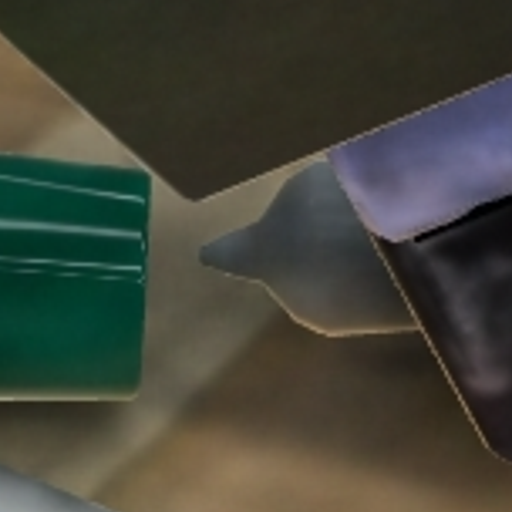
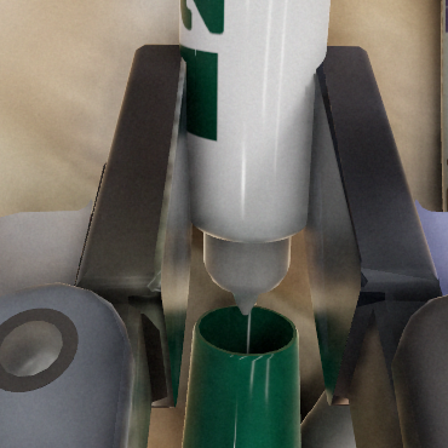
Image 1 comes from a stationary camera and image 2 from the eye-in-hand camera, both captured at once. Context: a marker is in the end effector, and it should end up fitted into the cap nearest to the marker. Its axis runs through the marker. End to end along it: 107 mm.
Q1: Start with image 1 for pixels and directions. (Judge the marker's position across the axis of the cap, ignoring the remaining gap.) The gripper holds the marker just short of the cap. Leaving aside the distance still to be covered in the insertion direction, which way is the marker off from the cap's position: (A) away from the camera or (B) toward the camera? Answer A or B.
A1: B
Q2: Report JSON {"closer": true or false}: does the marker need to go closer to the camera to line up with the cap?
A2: {"closer": false}
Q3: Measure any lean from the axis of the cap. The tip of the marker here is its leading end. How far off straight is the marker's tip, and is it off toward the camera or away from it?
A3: 4°, away from the camera
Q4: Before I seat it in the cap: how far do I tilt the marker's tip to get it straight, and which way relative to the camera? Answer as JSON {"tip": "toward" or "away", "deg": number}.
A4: {"tip": "toward", "deg": 4}
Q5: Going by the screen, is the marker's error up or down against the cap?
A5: The error is up on the screen.
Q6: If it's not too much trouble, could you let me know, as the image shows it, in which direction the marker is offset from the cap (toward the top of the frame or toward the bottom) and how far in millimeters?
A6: Toward the top of the frame, 2 mm
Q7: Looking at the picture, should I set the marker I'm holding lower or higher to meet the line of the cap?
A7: lower
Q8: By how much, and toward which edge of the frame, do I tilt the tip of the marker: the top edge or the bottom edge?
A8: 7° toward the top edge
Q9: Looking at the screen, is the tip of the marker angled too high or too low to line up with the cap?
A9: Too low
